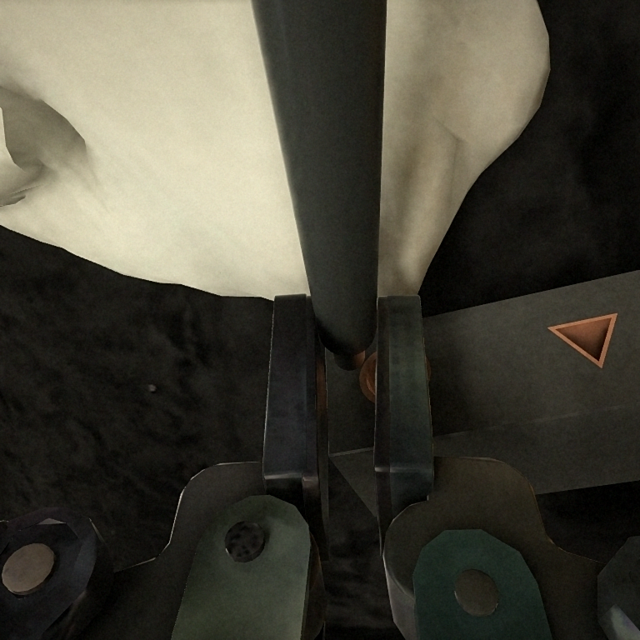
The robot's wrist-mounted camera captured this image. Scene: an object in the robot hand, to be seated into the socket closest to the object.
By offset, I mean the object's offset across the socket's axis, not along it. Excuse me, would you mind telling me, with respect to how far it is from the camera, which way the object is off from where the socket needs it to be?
Too far from the camera
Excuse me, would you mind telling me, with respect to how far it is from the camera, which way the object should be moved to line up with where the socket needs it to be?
Nearer the camera
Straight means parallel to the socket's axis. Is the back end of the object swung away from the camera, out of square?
No
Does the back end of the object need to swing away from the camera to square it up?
Yes
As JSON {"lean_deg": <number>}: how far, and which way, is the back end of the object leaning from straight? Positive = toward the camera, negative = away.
{"lean_deg": 18}
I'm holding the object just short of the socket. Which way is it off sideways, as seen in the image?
Left.
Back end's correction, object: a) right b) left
b
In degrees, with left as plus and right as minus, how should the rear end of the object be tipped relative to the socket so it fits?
+9°
